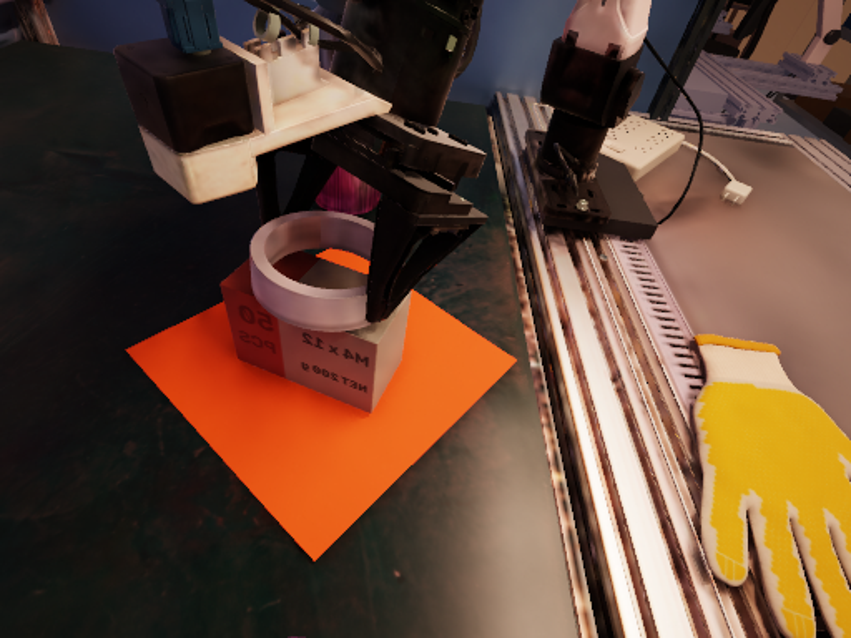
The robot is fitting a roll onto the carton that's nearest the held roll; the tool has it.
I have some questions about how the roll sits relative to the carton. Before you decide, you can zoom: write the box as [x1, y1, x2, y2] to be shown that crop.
[50, 130, 450, 530]
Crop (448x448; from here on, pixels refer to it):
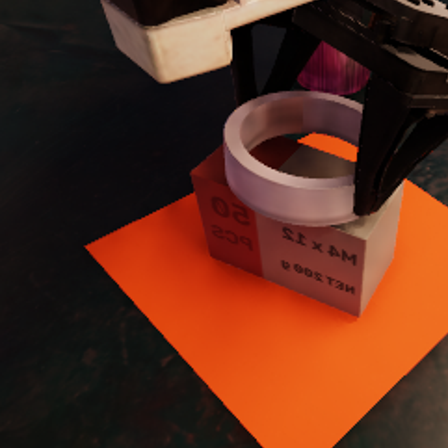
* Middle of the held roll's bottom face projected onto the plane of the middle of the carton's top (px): (311, 178)
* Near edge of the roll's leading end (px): (313, 227)
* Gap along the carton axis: 5.8 mm

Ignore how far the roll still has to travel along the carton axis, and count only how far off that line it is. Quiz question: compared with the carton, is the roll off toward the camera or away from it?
Toward it
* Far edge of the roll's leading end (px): (309, 125)
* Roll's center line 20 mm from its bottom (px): (313, 140)

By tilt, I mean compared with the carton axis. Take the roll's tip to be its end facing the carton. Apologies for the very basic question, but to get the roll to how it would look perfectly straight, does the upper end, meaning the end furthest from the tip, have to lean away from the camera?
No

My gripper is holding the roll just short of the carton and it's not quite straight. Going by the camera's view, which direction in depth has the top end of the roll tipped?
Away from the camera
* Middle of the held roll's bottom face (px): (311, 170)
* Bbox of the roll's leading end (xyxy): [226, 126, 389, 226]
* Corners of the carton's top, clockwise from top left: (188, 172), (246, 121), (405, 178), (366, 240)
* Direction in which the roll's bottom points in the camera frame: [-0.19, 0.73, 0.65]
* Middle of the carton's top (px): (300, 175)
